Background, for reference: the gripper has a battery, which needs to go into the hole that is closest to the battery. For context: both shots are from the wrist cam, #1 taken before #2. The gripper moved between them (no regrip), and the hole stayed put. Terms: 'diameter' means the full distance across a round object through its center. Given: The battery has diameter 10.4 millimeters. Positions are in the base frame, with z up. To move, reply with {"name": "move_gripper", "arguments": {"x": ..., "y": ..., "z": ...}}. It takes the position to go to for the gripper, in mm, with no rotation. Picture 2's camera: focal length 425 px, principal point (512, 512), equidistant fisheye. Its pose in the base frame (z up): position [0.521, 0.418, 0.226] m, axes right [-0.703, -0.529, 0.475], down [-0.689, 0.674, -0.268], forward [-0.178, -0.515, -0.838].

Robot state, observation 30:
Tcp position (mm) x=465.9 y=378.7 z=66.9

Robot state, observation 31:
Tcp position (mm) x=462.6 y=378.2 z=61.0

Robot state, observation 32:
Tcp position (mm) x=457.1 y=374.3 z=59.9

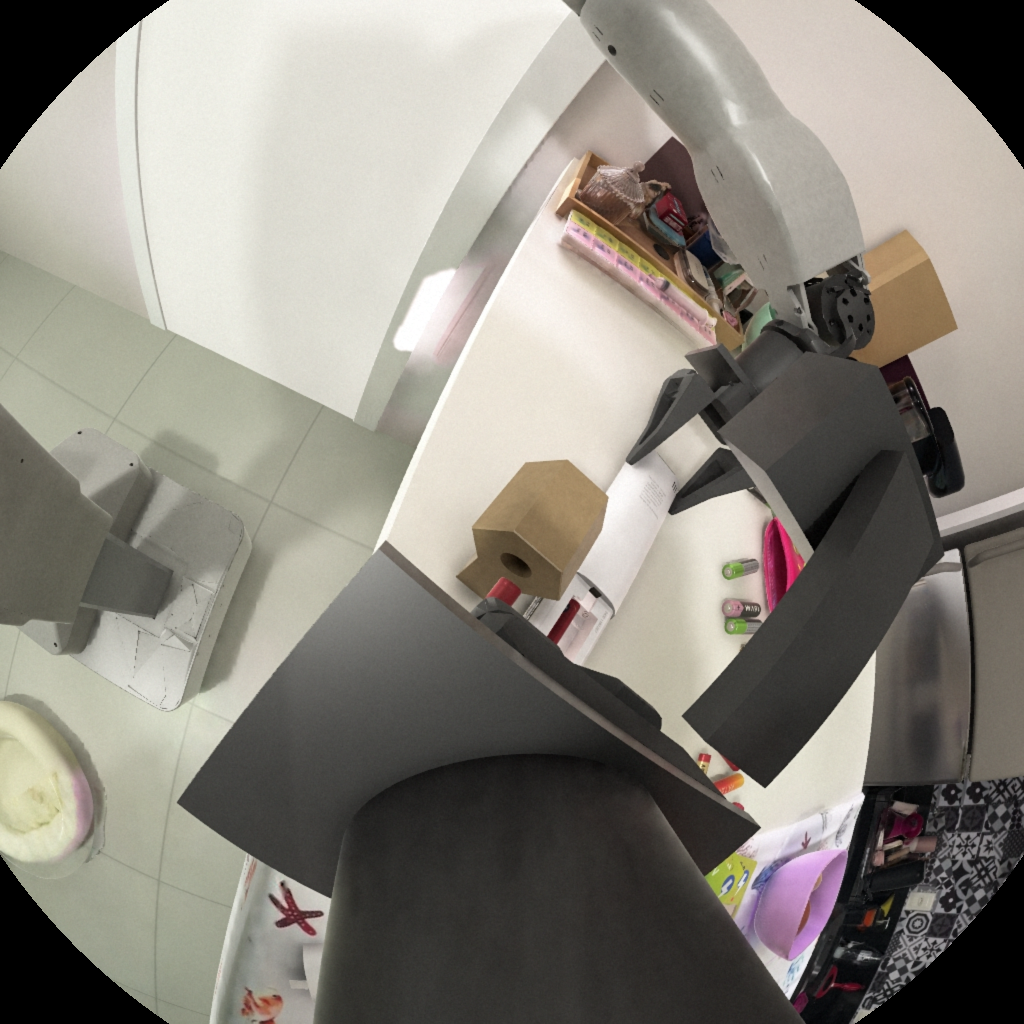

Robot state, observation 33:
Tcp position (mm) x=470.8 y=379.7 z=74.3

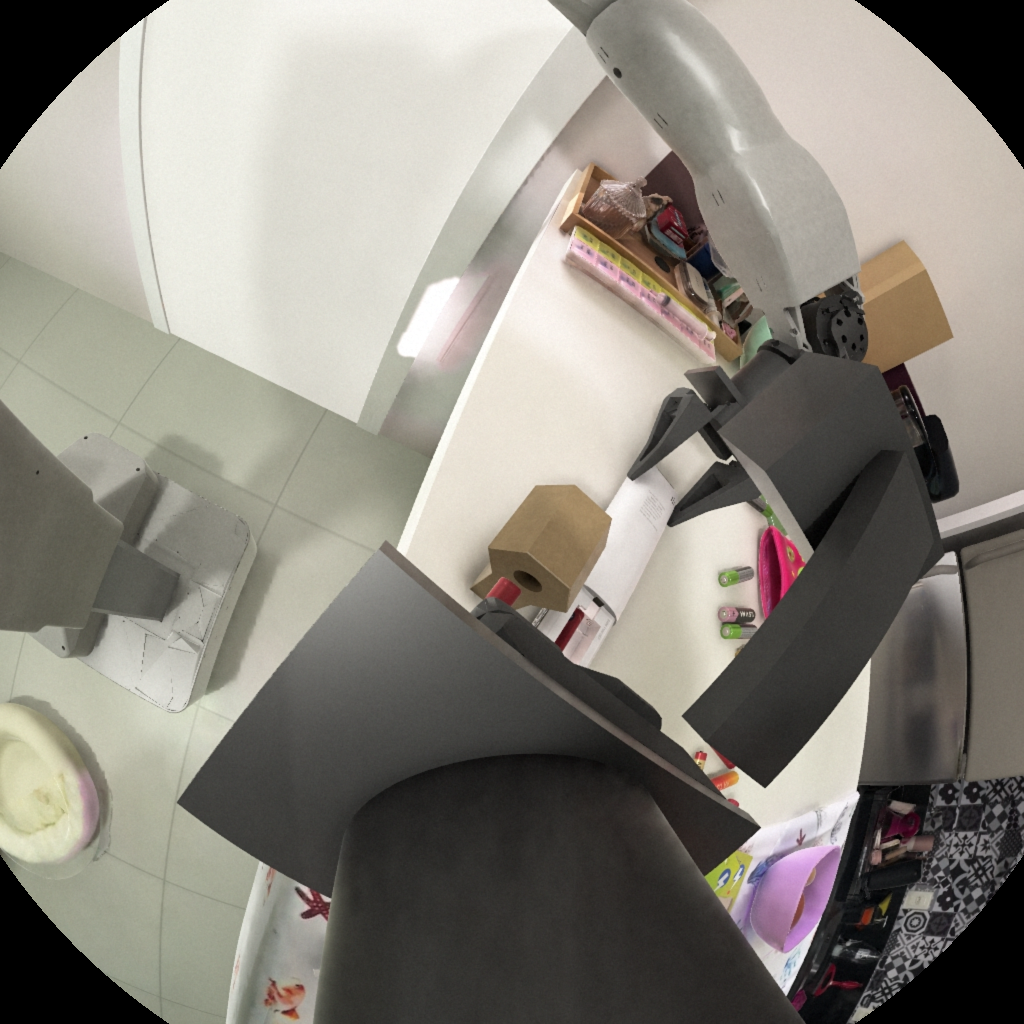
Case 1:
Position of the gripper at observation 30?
x=465.9 y=378.7 z=66.9
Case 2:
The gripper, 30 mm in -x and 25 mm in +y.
{"name": "move_gripper", "arguments": {"x": 440.8, "y": 404.7, "z": 74.3}}
